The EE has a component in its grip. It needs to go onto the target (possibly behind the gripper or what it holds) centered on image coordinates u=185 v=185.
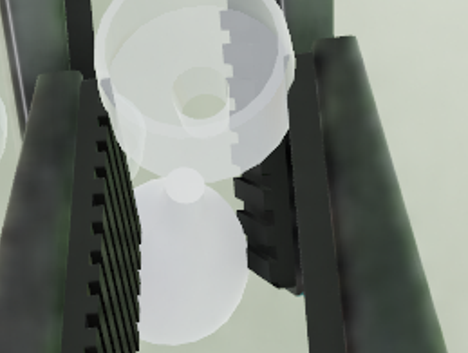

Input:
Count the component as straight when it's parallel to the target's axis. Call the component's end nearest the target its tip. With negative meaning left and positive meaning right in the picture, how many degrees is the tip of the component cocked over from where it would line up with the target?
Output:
9°

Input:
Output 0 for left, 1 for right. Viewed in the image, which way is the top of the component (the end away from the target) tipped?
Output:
0

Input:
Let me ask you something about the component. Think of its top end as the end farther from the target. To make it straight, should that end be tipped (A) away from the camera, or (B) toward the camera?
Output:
A

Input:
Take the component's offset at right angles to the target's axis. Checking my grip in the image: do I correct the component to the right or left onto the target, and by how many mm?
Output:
Left, 0.7 mm

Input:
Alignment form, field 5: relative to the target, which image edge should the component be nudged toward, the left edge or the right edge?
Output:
Left edge

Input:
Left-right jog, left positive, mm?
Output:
0.7 mm
